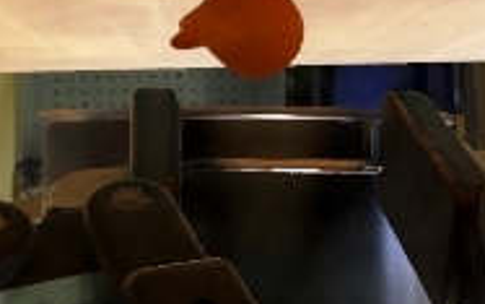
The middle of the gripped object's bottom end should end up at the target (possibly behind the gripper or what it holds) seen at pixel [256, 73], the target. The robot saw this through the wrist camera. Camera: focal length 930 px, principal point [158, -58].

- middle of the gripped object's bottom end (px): [240, 114]
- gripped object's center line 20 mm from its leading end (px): [241, 203]
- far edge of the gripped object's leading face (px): [242, 121]
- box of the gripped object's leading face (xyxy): [33, 104, 453, 121]
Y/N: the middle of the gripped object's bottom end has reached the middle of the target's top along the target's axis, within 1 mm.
no
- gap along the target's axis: 10 mm
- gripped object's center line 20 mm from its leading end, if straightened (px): [243, 203]
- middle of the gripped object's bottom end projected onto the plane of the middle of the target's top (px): [238, 73]
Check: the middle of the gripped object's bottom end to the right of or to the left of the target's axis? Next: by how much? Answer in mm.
left, 4 mm
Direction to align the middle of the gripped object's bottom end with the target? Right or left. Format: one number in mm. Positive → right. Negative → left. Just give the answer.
+4
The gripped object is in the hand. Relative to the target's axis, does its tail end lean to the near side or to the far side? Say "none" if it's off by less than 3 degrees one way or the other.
none
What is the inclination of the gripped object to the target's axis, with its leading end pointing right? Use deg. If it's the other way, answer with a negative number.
+1
